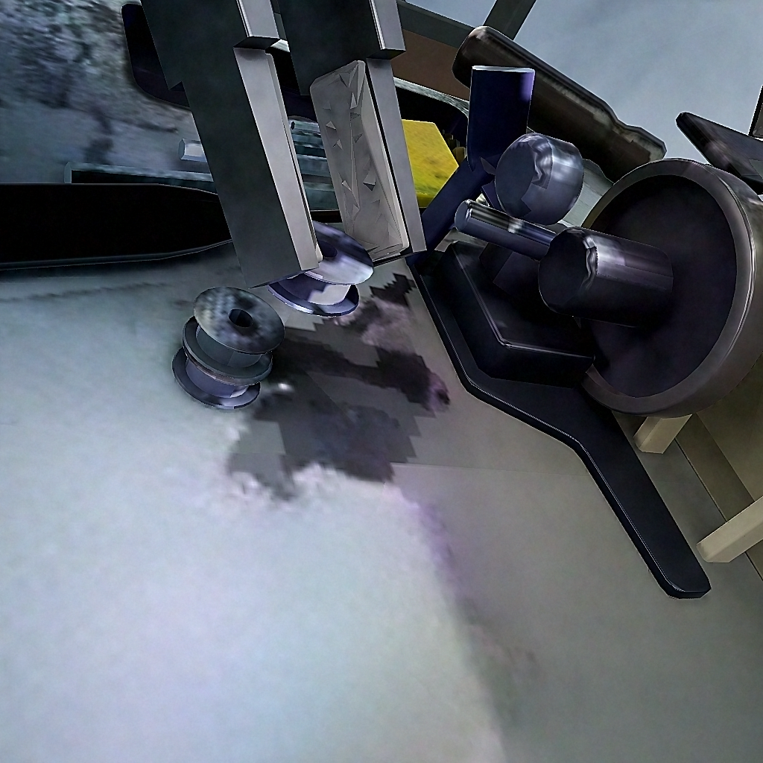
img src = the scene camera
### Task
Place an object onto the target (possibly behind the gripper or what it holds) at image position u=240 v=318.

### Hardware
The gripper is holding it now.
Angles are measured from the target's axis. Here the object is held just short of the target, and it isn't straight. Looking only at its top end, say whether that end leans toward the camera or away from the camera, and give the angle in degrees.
Away from the camera, 3°

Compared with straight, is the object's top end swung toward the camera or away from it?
The top end is swung away from the camera.

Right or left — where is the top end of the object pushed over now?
It is pushed over to the left.

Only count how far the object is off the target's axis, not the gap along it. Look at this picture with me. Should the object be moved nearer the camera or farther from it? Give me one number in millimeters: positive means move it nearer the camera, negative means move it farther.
-10.0 mm

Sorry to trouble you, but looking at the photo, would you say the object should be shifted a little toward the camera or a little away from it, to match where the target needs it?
away

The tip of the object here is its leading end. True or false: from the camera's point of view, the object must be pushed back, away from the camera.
True

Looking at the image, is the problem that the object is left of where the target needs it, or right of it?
It's right of it.
